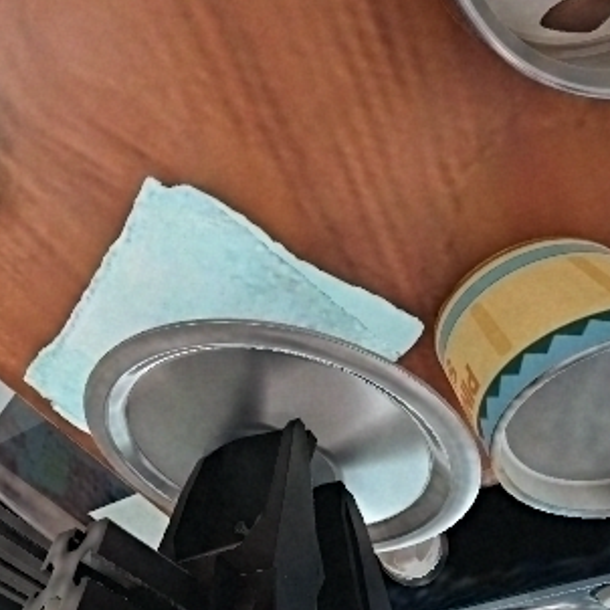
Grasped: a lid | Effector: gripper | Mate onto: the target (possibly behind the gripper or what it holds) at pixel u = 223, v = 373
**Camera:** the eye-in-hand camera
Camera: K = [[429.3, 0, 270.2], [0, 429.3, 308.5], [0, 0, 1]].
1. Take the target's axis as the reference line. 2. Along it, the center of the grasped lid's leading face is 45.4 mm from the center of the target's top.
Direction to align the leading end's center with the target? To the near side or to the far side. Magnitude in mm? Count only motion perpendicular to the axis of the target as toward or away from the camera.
far side, 13 mm
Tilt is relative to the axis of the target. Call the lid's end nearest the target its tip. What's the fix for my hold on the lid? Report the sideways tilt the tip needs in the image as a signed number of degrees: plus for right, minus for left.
-9.9°
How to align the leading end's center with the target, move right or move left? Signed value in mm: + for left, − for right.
+17
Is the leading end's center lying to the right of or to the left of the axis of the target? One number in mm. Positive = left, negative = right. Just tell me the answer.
-17
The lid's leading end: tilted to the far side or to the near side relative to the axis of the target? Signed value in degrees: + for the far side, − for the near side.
-8.7
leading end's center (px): (270, 455)
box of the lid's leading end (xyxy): [119, 337, 441, 531]
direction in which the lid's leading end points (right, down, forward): [0.20, -0.63, 0.75]
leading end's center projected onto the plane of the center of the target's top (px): (272, 350)
